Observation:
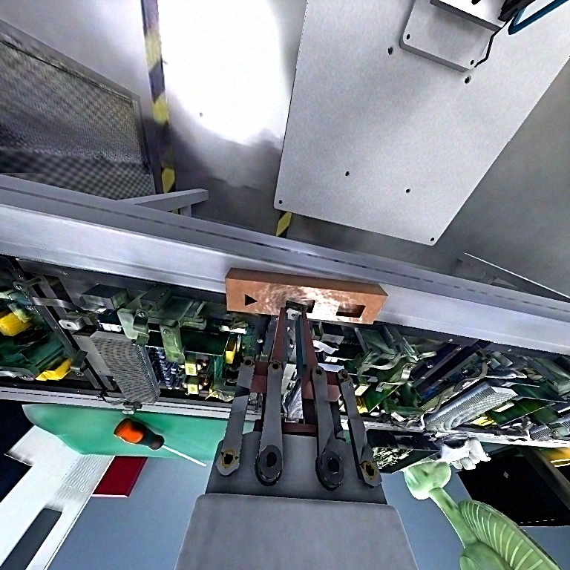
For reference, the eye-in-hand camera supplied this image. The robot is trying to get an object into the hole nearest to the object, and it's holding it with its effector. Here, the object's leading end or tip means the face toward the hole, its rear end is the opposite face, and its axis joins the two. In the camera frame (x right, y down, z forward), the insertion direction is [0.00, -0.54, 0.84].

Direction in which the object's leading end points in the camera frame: [0.01, -0.49, 0.87]
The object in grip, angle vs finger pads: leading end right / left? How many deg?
0°
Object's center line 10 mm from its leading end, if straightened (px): x=295, y=313
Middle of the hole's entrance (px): x=300, y=305
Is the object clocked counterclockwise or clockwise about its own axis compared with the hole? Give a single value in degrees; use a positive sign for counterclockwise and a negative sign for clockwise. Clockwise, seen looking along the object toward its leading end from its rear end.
-9
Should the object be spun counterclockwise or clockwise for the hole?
Counterclockwise
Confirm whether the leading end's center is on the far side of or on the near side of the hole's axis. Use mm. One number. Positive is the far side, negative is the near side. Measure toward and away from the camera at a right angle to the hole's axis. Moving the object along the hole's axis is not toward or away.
-1.0
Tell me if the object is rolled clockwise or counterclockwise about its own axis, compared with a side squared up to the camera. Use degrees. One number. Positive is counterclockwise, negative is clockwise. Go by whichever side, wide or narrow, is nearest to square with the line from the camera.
-22
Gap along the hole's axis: 3.4 mm
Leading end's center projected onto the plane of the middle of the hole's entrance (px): x=295, y=305
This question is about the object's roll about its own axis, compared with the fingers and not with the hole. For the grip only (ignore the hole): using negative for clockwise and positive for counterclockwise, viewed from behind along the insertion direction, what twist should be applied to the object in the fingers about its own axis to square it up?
6°
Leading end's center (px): x=295, y=307
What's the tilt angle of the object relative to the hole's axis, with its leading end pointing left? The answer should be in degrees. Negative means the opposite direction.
0
